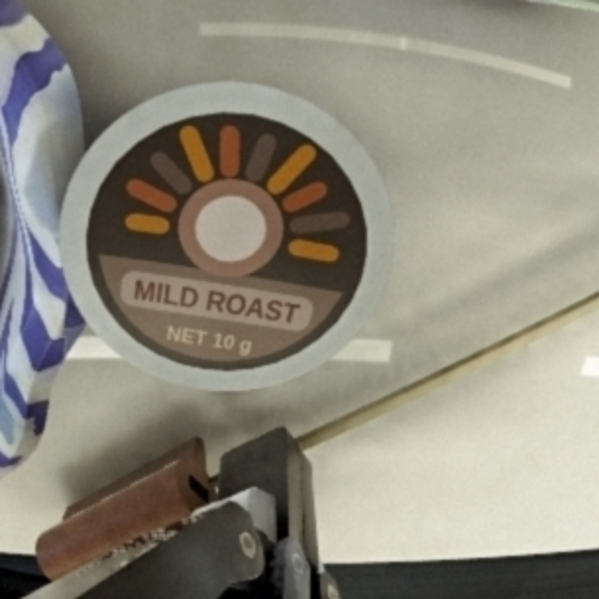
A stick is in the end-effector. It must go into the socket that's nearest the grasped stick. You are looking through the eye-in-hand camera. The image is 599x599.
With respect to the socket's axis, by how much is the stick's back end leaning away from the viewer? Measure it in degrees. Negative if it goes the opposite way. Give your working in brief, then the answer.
If it were straight, the stick would be seen about 64° from end-on
It's seen about 63° from end-on
Its back end leans 64 - 63 = 1° toward the viewer, so its leading end points away from the viewer
Final answer: -1
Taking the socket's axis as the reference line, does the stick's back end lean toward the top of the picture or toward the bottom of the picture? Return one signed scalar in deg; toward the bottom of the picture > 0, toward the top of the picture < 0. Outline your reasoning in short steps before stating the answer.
Leading end at [213, 483]
50 mm back along its center line: [370, 409]
If it were straight, that would be at [369, 406]
The difference has a component of 3.7 px toward the bottom of the picture
At about 3.87 px/mm, that's 3.7 / 3.87 = 1.0 mm
Its back end leans asin(1.0 / 50) = 1° that way, so its leading end points toward the top of the picture
Final answer: +1
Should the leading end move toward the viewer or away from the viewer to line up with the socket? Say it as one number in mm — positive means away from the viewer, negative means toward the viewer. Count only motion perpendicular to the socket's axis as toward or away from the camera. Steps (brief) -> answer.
Leading end at [213, 483], socket at [199, 489]
Gap along the axis ≈ 0.2 mm
Pushed straight in, it lands at [212, 484]
Its miss has a component of 14.1 px away from the viewer
Scale that way ≈ 1.6 px/mm
Offset = 14.1 / 1.6 = 8.8 mm
Final answer: -8.8
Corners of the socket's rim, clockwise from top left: [189, 473], [209, 491], [208, 504], [188, 486]
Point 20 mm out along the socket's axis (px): [260, 459]
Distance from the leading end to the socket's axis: 8.8 mm
